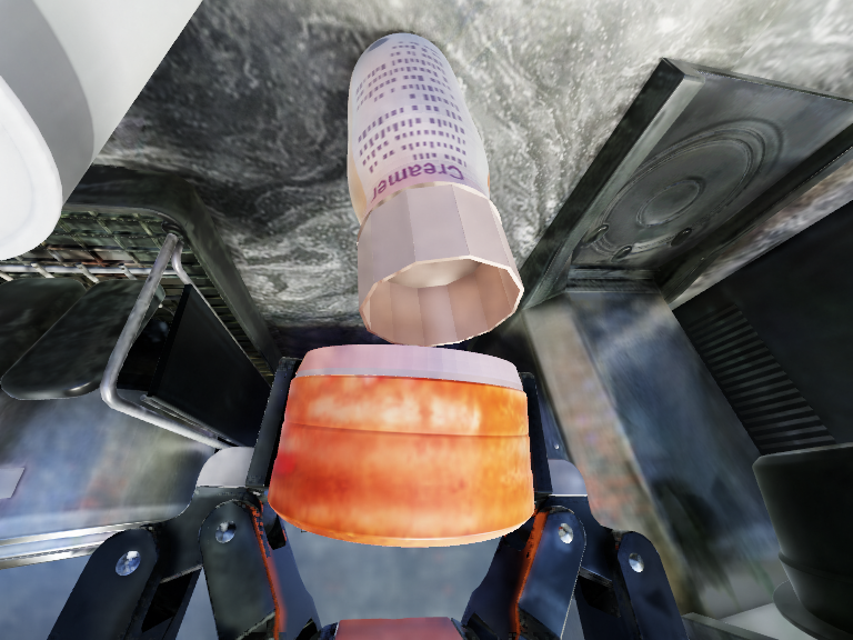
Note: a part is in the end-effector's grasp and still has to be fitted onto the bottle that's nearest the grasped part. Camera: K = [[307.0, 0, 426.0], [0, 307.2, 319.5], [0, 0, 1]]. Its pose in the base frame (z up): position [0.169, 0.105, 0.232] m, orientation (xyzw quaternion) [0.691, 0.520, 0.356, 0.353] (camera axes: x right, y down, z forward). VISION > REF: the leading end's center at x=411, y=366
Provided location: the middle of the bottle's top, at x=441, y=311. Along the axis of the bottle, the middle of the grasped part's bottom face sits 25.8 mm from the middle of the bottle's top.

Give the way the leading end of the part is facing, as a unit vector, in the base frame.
[-0.19, 0.22, -0.96]
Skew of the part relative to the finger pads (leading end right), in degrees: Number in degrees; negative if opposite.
0
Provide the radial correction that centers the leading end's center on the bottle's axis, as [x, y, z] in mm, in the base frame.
[12.6, 12.0, 0.0]
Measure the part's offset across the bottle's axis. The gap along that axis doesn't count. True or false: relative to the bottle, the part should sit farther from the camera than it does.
True
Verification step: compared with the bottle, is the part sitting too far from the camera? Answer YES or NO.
NO
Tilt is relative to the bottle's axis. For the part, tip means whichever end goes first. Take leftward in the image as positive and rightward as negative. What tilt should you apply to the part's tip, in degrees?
11°
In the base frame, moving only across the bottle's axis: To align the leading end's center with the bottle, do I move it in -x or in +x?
+x
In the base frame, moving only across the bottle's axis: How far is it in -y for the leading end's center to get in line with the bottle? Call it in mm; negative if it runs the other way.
-12.0
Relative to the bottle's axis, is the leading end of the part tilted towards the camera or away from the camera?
towards
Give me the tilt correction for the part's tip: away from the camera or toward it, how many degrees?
Away from the camera, 13°
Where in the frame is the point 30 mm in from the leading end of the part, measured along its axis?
x=405, y=466
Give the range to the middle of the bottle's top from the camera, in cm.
12.3 cm
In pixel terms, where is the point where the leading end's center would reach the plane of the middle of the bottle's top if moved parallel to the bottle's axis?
x=404, y=301
